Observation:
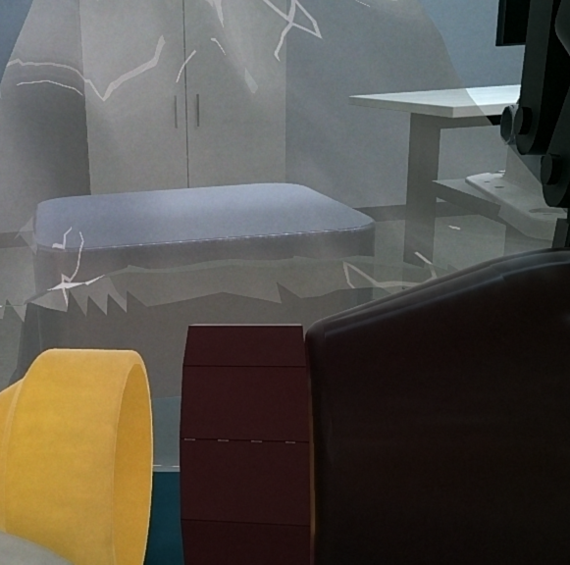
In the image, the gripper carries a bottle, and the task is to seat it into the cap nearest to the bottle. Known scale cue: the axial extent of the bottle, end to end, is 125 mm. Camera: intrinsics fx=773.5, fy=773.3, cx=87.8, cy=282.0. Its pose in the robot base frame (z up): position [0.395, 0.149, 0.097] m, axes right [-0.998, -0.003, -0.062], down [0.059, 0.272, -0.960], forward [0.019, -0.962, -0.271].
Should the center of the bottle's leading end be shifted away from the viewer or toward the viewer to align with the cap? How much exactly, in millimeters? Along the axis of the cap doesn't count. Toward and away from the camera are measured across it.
22.6 mm away
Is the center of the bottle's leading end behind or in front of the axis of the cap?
In front
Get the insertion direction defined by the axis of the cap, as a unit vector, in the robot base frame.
[0.98, -0.22, 0.00]
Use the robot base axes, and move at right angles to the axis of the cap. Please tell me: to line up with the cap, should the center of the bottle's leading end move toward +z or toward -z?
-z
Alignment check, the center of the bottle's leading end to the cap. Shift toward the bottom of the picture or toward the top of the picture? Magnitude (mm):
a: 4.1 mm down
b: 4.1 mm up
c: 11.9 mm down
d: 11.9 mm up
a
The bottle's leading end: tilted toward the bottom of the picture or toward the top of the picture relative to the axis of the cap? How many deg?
1° down
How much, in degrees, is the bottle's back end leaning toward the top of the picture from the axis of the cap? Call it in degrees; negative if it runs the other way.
1
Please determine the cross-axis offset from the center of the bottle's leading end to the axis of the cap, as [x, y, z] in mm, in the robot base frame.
[-3.9, -17.3, -14.7]
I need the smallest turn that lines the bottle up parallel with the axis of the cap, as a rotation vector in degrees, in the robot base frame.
[0, -1, 0]
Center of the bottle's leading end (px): (193, 451)
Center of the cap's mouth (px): (135, 475)
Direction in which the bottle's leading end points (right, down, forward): [-0.97, 0.01, 0.23]
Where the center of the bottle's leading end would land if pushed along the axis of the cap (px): (110, 446)
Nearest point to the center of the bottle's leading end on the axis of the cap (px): (205, 479)
